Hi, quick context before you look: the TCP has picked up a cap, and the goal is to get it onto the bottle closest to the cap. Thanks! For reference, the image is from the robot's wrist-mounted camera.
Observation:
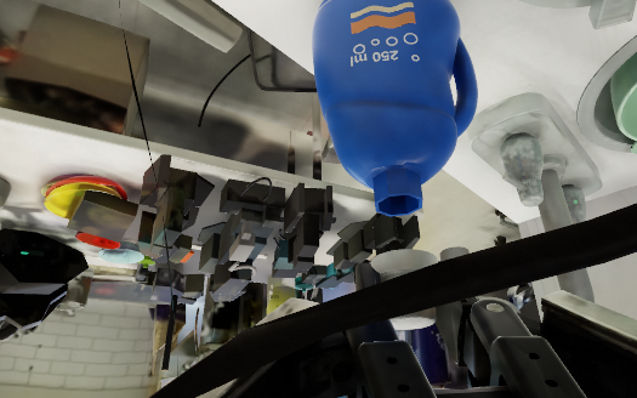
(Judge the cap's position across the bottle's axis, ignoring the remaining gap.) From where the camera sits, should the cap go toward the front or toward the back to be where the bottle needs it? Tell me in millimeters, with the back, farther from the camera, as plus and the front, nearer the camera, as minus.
-2 mm
